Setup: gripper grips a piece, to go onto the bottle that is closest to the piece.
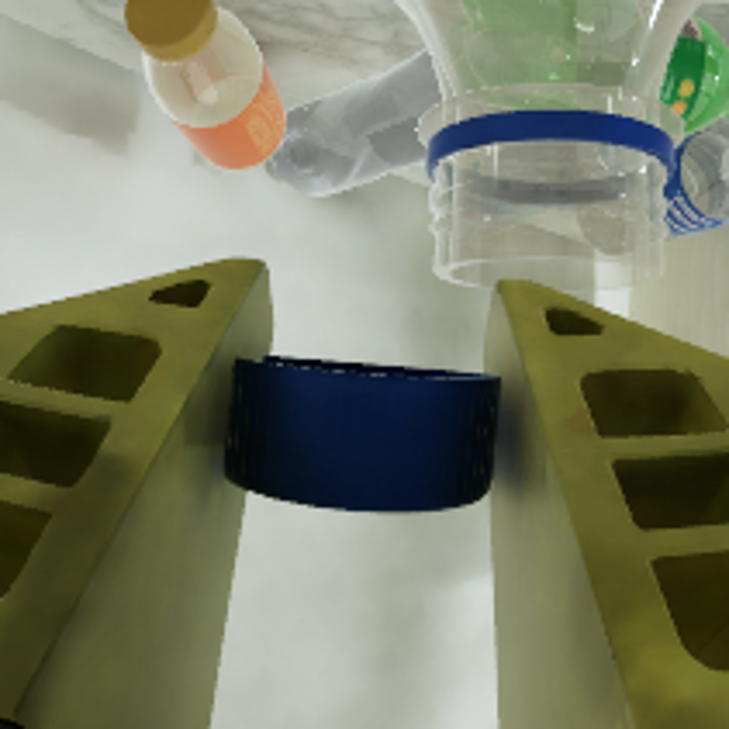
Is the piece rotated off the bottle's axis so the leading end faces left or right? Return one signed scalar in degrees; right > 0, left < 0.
0
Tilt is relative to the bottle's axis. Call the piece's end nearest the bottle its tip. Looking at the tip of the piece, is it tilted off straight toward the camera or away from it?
Toward
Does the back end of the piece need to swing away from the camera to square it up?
No
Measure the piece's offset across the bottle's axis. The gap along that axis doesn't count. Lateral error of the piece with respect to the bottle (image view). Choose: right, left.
Left
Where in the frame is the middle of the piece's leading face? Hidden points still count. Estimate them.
(362, 367)
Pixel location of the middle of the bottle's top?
(548, 278)
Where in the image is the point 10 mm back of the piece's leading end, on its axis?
(354, 462)
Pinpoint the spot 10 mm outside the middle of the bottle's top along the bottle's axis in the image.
(545, 369)
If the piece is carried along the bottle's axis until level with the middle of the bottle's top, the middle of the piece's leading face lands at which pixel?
(371, 262)
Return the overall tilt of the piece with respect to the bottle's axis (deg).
4°
